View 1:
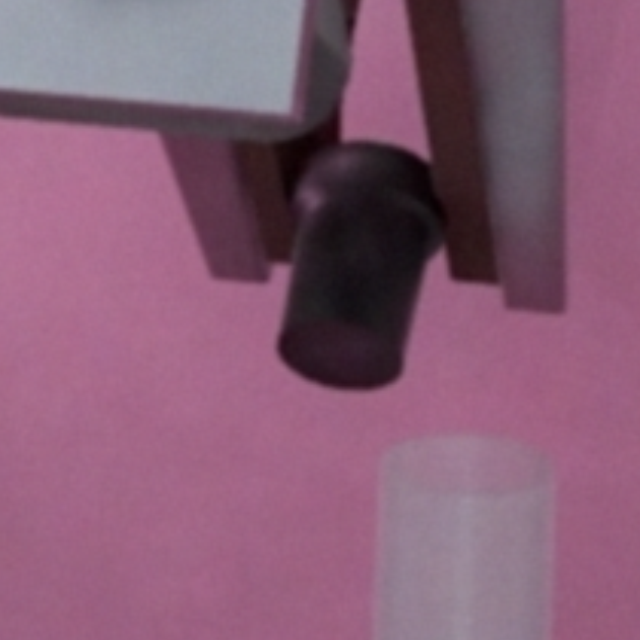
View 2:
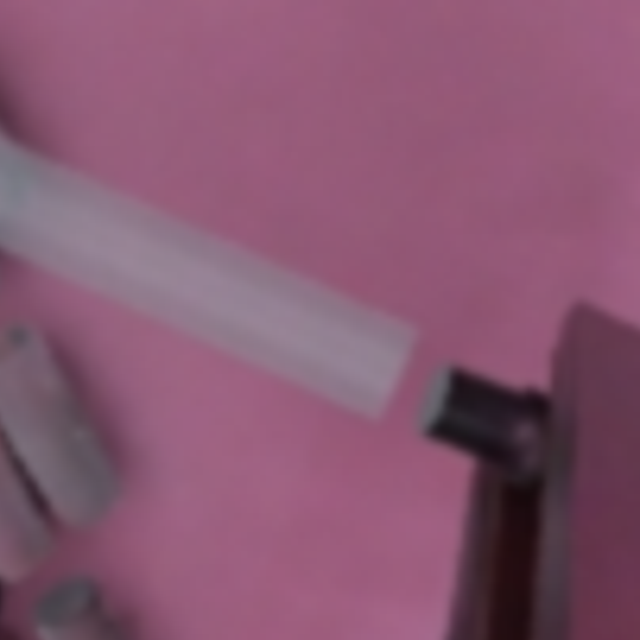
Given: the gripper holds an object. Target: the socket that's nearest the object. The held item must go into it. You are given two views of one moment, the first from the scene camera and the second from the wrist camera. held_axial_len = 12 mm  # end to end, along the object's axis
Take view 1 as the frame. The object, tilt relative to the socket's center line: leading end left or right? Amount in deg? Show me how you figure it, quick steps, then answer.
Leading end at (340, 356)
10 mm back along its center line: (371, 204)
If it were straight, that would be at (348, 187)
The difference has a component of 23.2 px right
At about 18.31 px/mm, that's 23.2 / 18.31 = 1.3 mm
Its back end leans asin(1.3 / 10) = 7° that way, so its leading end points left
Answer: 7° left
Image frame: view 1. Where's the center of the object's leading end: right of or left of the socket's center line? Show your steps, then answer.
Leading end at (340, 356), socket at (467, 466)
Gap along the axis ≈ 3.5 mm
Pushed straight in, it lands at (337, 416)
Its miss has a component of 132.3 px left
Scale that way ≈ 18.64 px/mm
Offset = 132.3 / 18.64 = 7.1 mm
Answer: left
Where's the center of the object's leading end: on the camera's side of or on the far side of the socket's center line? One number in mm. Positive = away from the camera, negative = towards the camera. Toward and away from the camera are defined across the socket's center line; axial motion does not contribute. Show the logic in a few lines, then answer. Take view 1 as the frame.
View 1: leading end at (340, 356), socket at (467, 466)
View 2: leading end at (433, 398), socket at (398, 375)
Let g be the gap along the axis, d the offset away from view 1's camera, and s the offset to the right in view 1
s ≈ -7.1 mm
In view 1 it looks 5.7 mm out along the axis: 0.94 g - 0.35 d - 0.01 s = 5.7
In view 2 it looks 0.6 mm across the axis (down is positive): -0.76 d + 0.65 s = 0.6
Solving: g = 3.4 mm, d = -6.9 mm
Answer: -6.9
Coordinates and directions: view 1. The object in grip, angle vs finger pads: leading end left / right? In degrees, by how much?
1° right
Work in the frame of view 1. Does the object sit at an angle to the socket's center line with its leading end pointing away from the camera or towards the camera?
towards
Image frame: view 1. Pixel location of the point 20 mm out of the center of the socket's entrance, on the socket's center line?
(478, 137)
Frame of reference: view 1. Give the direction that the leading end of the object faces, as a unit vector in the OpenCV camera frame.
[-0.23, 0.82, -0.52]
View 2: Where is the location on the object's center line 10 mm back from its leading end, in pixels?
(527, 435)
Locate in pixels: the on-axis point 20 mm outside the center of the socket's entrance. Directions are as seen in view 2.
(579, 458)
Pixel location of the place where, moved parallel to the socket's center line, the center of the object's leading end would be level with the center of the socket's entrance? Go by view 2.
(400, 383)
